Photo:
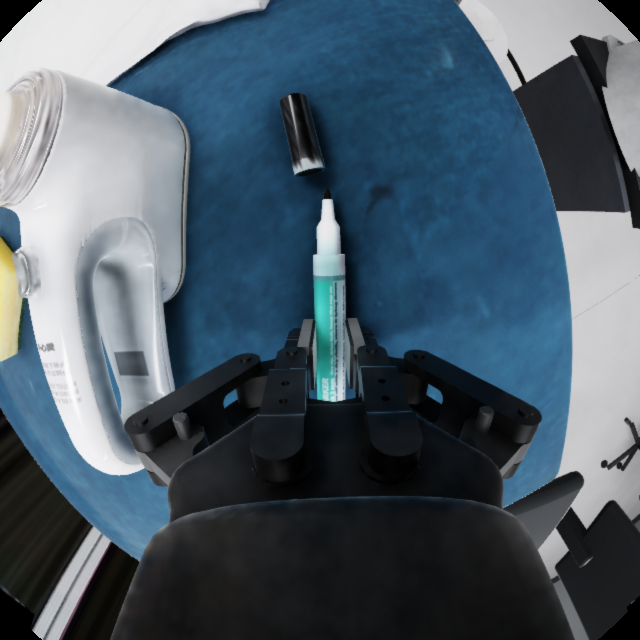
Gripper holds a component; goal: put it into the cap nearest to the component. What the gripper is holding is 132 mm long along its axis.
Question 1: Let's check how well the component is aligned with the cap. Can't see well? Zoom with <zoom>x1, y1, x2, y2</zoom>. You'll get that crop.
<zoom>270, 130, 380, 240</zoom>
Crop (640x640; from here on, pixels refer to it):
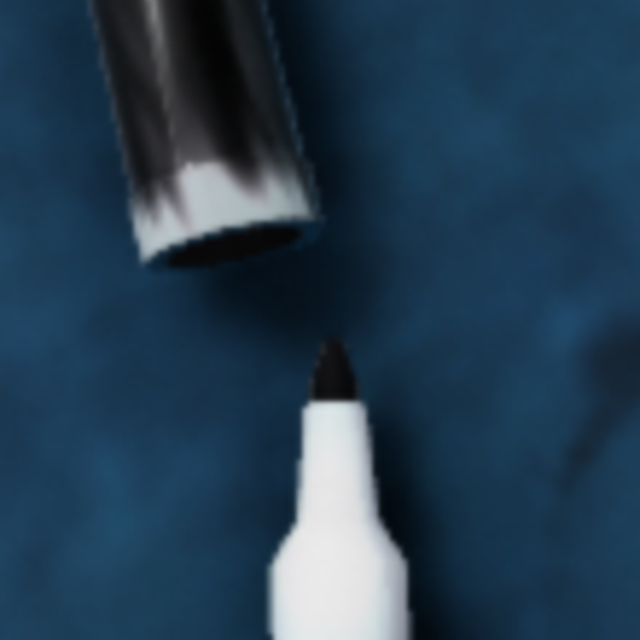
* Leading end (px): (333, 340)
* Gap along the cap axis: 10.1 mm
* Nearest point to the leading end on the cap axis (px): (258, 355)
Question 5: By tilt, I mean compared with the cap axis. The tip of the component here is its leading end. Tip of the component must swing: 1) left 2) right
1
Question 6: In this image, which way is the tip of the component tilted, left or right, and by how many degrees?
Right, 11 degrees
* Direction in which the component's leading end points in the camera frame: [-0.03, -0.97, -0.25]
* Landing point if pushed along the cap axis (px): (308, 231)
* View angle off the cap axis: 78 degrees
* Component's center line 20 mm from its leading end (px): (338, 564)
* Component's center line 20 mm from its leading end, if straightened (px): (381, 560)
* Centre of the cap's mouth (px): (234, 247)
